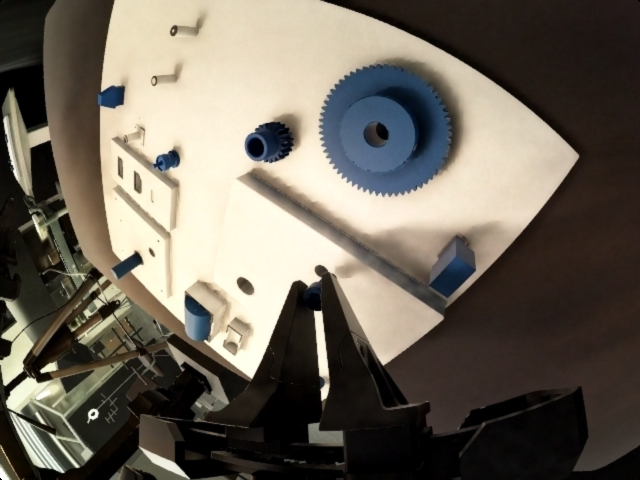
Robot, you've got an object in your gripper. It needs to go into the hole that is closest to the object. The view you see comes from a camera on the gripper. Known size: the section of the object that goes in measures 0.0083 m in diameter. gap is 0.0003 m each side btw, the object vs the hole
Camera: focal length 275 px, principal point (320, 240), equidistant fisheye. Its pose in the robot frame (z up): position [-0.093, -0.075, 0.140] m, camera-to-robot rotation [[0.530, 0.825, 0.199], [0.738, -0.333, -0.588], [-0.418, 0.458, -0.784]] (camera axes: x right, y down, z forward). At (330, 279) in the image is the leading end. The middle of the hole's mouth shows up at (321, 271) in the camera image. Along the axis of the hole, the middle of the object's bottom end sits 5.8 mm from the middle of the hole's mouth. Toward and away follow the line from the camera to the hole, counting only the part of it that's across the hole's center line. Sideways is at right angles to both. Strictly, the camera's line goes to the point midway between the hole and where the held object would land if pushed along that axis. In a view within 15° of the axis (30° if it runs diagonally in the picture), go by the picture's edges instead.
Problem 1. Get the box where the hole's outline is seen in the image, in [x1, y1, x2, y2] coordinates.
[314, 265, 328, 277]

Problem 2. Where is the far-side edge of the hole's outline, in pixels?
(318, 276)

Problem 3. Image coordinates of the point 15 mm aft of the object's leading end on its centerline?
(322, 289)

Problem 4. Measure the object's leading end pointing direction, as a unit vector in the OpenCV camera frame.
[0.28, -0.21, 0.94]

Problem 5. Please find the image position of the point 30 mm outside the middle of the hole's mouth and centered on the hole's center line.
(297, 302)

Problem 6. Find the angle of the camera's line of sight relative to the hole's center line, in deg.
43

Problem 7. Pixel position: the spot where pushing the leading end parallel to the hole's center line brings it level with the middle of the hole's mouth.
(334, 273)

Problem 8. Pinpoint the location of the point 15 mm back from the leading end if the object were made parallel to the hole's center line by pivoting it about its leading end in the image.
(319, 295)

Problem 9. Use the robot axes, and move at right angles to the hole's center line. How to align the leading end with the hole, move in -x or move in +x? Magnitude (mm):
3.9 mm -x

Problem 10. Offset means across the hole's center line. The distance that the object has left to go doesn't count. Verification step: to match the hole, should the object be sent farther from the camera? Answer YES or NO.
YES

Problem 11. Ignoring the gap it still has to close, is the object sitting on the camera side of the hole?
Yes

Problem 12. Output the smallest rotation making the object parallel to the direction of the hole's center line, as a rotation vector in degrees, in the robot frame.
[16, 9, 0]

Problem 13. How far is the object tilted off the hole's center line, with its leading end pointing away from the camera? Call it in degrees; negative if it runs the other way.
18

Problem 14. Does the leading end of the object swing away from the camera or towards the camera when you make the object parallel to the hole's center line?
towards

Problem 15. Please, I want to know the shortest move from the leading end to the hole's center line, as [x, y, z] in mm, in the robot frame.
[-3.9, -7.2, 0.0]

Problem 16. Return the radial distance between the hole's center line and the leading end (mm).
8.2
